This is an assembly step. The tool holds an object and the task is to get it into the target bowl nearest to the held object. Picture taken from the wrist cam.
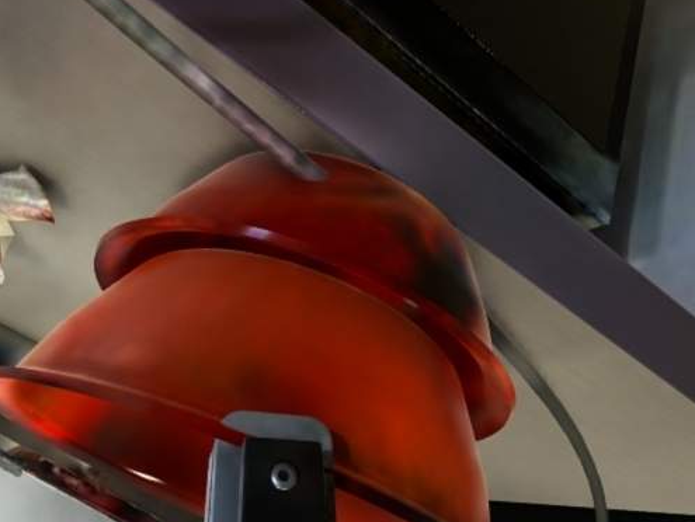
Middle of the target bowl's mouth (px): [288, 354]
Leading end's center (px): [293, 336]
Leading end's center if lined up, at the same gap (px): [285, 363]
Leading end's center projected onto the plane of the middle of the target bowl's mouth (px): [297, 325]
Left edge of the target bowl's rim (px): [102, 279]
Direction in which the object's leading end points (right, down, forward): [0.34, -0.83, 0.44]
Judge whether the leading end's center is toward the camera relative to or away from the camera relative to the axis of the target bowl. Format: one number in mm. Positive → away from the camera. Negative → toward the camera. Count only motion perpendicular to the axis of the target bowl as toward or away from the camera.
-28.1
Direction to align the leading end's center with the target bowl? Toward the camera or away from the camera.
Away
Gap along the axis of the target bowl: 3.9 mm
